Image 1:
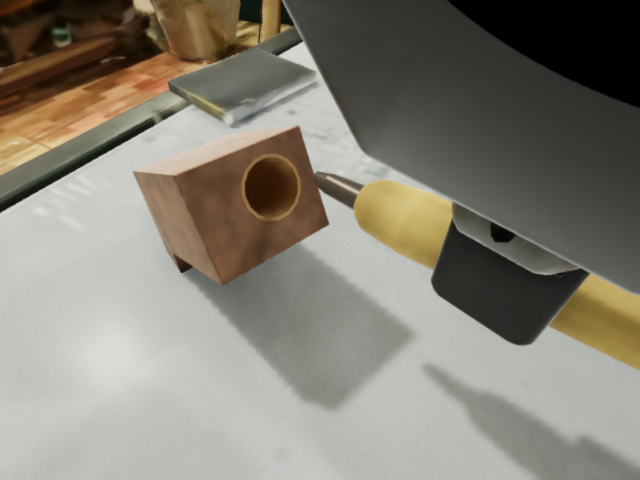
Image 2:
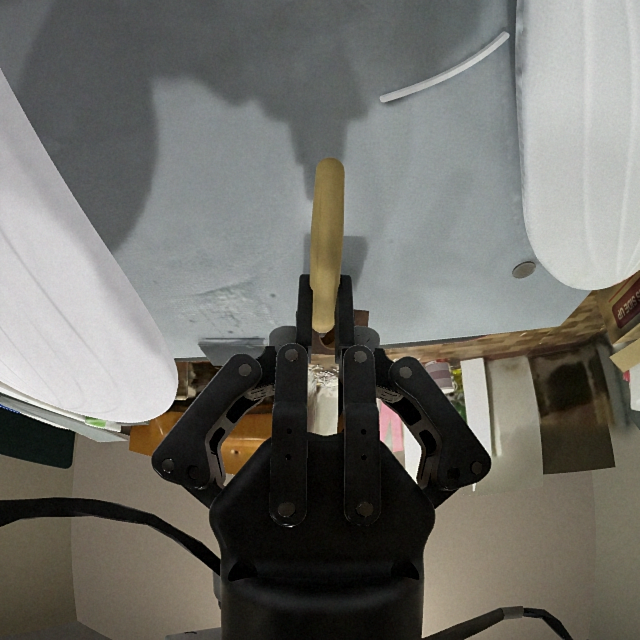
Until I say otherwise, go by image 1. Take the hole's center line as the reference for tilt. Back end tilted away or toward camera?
away

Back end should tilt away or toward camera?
toward

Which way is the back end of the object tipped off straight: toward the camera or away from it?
The back end is tipped away from the camera.

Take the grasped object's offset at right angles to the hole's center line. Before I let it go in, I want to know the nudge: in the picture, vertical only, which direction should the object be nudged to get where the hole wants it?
Down

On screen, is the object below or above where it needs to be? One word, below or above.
above

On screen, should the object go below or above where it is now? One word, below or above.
below

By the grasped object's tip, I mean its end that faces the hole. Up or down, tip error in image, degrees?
Up 17°

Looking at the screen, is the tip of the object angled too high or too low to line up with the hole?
Too high

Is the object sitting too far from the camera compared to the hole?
Yes

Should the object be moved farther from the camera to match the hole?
No

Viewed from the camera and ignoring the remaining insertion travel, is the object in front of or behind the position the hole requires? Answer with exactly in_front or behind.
behind
